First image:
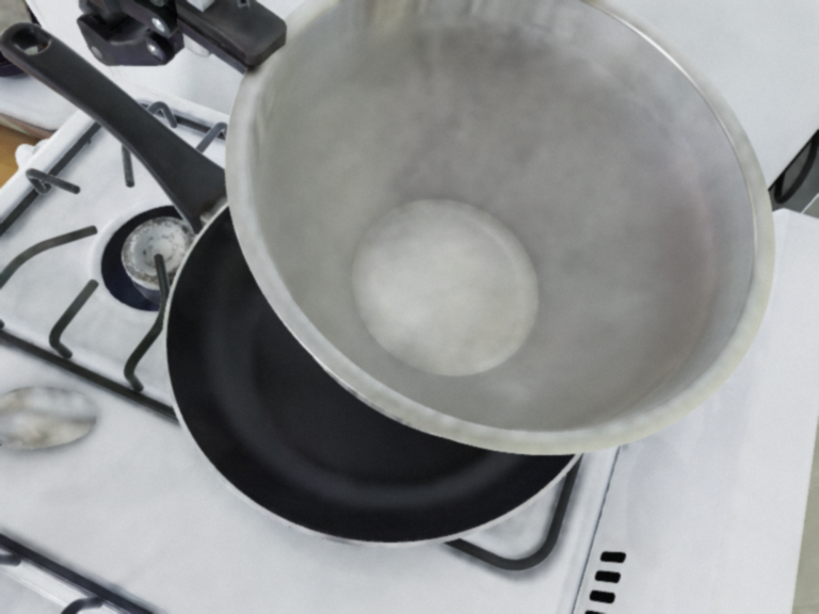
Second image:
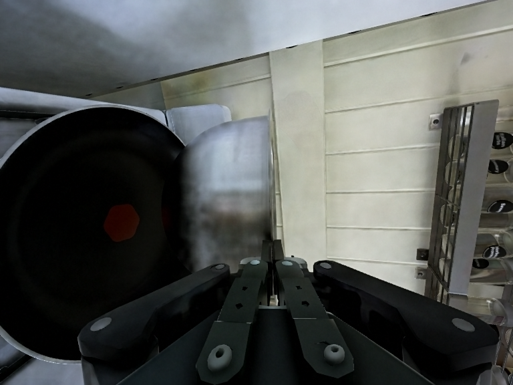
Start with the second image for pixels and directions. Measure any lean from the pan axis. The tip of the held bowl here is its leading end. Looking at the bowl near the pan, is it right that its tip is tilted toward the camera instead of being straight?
Yes

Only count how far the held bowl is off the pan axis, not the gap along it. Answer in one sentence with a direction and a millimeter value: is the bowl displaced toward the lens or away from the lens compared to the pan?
It is displaced 22 mm away from the lens.

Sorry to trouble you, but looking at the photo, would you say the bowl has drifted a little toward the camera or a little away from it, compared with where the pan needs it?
away

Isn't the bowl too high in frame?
Yes

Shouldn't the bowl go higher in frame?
No
